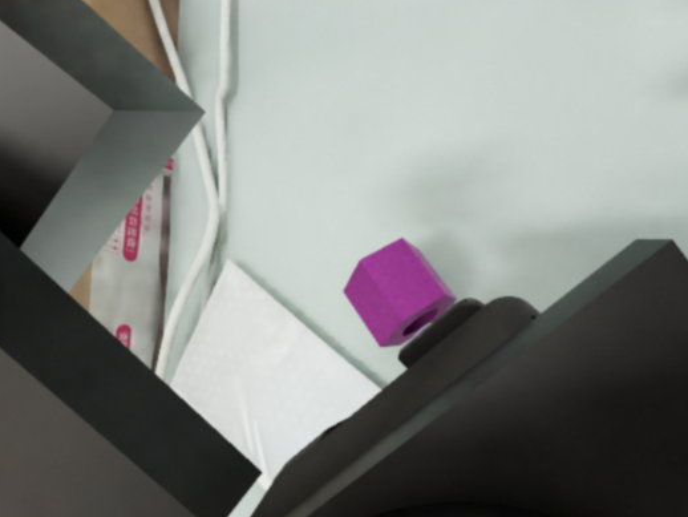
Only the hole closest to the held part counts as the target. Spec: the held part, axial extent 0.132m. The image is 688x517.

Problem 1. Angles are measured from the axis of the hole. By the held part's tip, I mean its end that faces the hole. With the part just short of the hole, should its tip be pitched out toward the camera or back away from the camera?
Out toward the camera
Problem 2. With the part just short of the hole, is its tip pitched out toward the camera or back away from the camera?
Back away from the camera
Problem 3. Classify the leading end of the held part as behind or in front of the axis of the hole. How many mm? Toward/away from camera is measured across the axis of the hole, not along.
Can't tell exactly from this view: probably between 8.0 mm in front and 4.0 mm behind. A closer look or another angle would help.
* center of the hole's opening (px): [420, 322]
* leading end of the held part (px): [424, 329]
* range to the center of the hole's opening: 15.0 cm
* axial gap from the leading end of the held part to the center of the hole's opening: 3.7 mm
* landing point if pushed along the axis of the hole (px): [420, 323]
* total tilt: 7.4°
